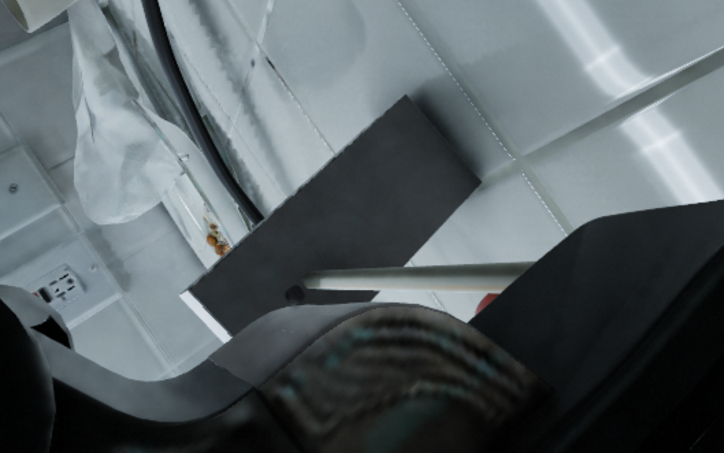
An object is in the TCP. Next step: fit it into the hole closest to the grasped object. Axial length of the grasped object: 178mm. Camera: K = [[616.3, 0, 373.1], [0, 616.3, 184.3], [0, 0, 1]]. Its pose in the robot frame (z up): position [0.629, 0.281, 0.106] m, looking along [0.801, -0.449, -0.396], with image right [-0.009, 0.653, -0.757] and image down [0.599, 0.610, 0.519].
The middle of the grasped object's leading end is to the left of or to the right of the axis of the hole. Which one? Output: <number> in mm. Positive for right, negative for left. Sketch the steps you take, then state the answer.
Leading end at [310, 279], hole at [295, 295]
Gap along the axis ≈ 4.9 mm
Pushed straight in, it lands at [306, 280]
Its miss has a component of 11.0 px right
Scale that way ≈ 3.51 px/mm
Offset = 11.0 / 3.51 = 3.1 mm
Final answer: 3.1
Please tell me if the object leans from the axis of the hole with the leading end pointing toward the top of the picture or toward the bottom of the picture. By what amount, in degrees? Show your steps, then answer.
Leading end at [310, 279]
50 mm back along its center line: [378, 279]
If it were straight, that would be at [374, 266]
The difference has a component of 12.6 px toward the bottom of the picture
At about 5.08 px/mm, that's 12.6 / 5.08 = 2.5 mm
Its tail end leans asin(2.5 / 50) = 3° that way, so its leading end points toward the top of the picture
Final answer: Up, 3°
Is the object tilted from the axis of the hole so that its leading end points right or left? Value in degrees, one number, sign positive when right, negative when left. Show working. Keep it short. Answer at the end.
Leading end at [310, 279]
50 mm back along its center line: [378, 279]
If it were straight, that would be at [374, 266]
The difference has a component of 4.0 px right
At about 4.72 px/mm, that's 4.0 / 4.72 = 0.8 mm
Its tail end leans asin(0.8 / 50) = 1° that way, so its leading end points left
Final answer: -1
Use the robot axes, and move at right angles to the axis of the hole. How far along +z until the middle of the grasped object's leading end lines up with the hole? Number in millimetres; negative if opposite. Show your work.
Move right ≈ -3.1 mm, along [0.31, 0.50, -0.81]
Move toward the bottom of the picture ≈ 4.0 mm, along [0.42, 0.69, 0.59]
z: -3.1 × -0.81 + 4.0 × 0.59 = 4.9 mm
Final answer: 4.9
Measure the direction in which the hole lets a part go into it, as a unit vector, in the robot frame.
[0.85, -0.52, 0.00]
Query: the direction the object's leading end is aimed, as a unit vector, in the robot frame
[0.83, -0.56, -0.02]
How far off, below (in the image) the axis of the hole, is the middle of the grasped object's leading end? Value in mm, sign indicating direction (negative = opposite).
-4.0
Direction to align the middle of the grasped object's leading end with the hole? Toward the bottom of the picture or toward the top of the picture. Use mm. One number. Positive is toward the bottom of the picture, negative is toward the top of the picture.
4.0
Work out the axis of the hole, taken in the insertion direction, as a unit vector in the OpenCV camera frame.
[-0.35, 0.19, 0.92]
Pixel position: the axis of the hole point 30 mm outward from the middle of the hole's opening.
[324, 291]
